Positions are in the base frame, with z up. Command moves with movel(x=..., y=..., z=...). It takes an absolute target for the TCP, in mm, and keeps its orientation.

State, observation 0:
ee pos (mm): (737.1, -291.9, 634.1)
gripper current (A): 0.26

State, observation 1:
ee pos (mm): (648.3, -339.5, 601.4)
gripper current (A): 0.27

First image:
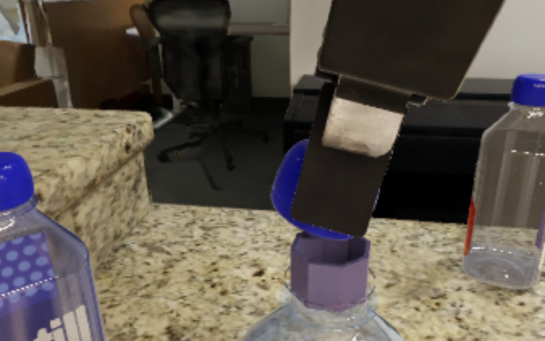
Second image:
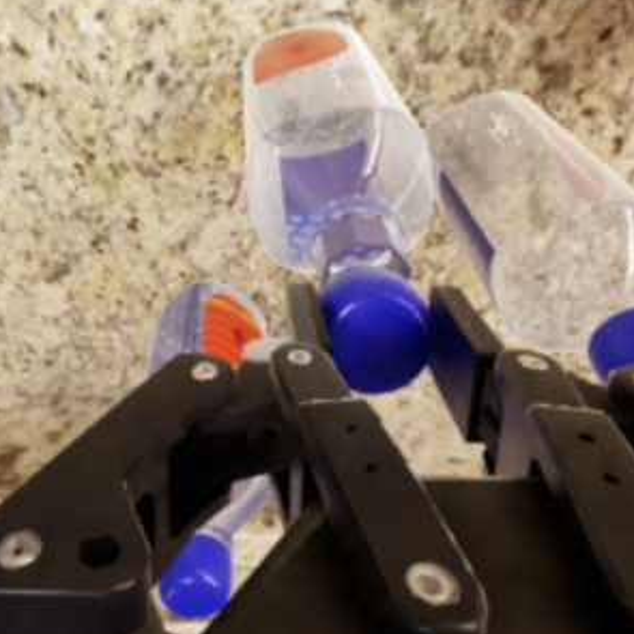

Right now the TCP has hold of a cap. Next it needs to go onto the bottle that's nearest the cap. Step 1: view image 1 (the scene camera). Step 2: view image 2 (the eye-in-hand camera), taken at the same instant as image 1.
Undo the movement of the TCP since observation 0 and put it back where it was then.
movel(x=737.1, y=-291.9, z=634.1)
